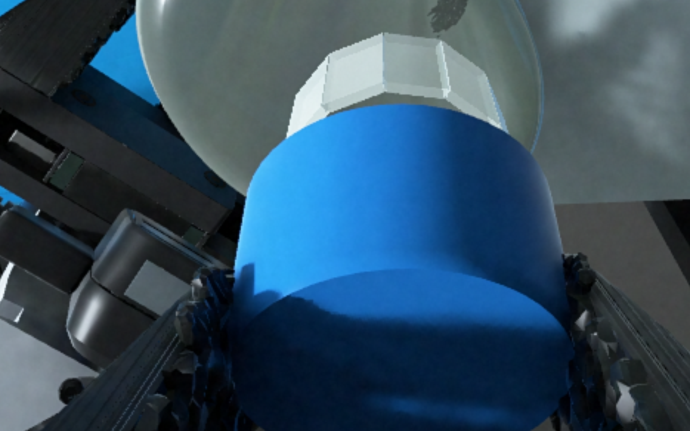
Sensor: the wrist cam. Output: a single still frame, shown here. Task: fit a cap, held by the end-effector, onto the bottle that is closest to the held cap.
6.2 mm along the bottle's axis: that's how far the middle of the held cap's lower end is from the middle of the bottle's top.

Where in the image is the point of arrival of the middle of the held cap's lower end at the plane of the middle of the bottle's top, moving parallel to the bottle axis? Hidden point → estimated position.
[398, 192]
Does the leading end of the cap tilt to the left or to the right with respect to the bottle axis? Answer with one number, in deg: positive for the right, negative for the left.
+0.8
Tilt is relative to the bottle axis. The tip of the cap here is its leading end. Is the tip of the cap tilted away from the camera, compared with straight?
No
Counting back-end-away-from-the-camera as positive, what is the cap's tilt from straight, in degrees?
16.6 degrees
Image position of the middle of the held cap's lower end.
[399, 218]
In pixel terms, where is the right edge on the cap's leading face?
[552, 213]
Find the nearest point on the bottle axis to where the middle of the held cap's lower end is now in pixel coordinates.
[400, 220]
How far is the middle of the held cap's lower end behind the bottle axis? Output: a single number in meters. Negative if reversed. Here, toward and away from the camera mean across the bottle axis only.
-0.0003
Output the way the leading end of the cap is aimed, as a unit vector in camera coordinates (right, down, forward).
[-0.02, -0.58, 0.81]
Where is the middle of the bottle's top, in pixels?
[399, 194]
